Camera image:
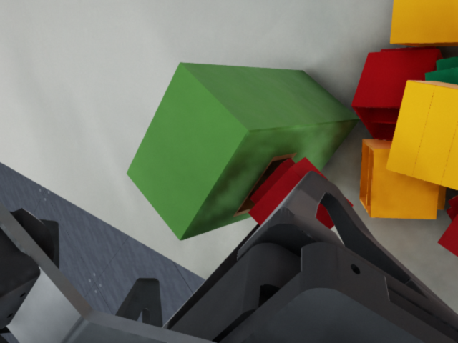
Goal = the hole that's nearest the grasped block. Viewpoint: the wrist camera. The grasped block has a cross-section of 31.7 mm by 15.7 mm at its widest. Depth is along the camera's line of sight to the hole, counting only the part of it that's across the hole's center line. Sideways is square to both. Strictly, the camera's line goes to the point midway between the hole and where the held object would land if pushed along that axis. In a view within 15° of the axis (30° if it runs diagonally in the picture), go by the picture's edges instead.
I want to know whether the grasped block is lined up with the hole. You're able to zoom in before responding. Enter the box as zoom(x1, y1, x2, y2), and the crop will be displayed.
zoom(200, 100, 370, 270)
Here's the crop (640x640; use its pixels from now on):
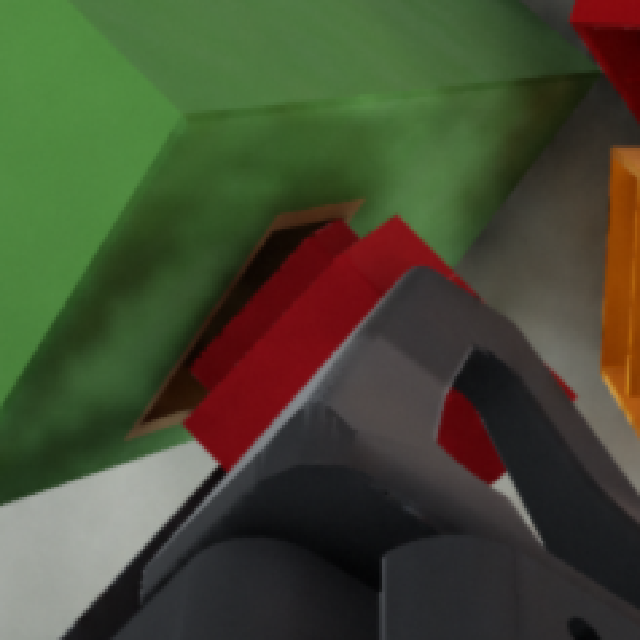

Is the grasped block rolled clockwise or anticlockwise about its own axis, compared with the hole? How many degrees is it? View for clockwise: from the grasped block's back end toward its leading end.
Anticlockwise, 2°

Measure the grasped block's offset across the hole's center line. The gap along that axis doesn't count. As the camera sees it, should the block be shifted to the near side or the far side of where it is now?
the far side

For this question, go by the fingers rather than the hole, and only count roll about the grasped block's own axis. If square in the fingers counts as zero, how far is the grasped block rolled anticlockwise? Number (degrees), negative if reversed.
4

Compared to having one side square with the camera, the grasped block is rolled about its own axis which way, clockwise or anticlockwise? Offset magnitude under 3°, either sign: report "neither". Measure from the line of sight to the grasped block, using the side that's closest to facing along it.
Anticlockwise

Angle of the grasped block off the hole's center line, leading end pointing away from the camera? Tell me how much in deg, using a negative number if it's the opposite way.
-14
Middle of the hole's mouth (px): (243, 321)
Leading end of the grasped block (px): (260, 293)
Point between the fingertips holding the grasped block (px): (361, 398)
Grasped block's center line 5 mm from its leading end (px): (290, 324)
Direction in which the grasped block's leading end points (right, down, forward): [-0.68, -0.71, 0.17]
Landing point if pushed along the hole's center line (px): (244, 276)
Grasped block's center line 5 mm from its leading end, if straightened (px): (289, 322)
